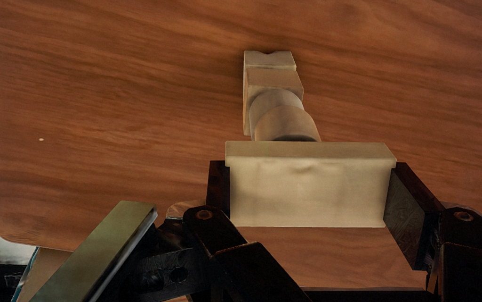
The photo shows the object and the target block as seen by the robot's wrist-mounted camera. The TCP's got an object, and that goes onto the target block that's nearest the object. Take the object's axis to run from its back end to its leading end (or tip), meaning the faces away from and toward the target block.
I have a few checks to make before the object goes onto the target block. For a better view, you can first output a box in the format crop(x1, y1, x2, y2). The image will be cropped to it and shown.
crop(210, 60, 430, 280)
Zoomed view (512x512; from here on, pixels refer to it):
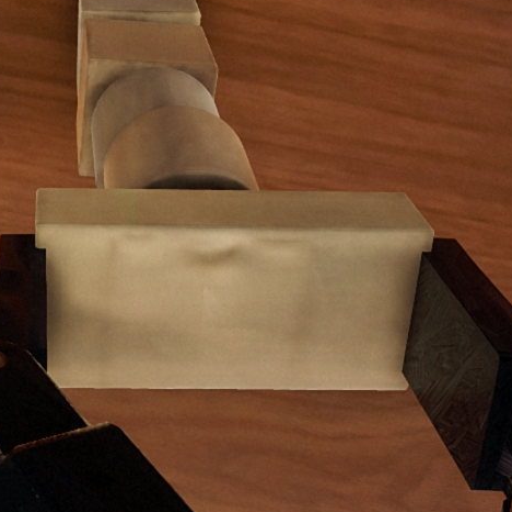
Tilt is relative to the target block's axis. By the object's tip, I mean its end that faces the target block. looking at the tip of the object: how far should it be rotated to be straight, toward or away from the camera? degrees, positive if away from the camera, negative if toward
-4°
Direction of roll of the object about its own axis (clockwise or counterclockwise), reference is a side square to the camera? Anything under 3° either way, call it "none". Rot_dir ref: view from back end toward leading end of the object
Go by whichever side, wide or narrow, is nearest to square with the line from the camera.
Clockwise
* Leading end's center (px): (215, 267)
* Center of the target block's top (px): (191, 246)
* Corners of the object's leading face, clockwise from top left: (36, 186), (405, 190), (381, 343), (35, 340)
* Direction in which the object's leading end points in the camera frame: [-0.02, -0.40, 0.92]
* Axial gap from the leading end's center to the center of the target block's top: 8.3 mm
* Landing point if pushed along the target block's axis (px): (208, 242)
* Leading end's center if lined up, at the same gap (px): (197, 271)
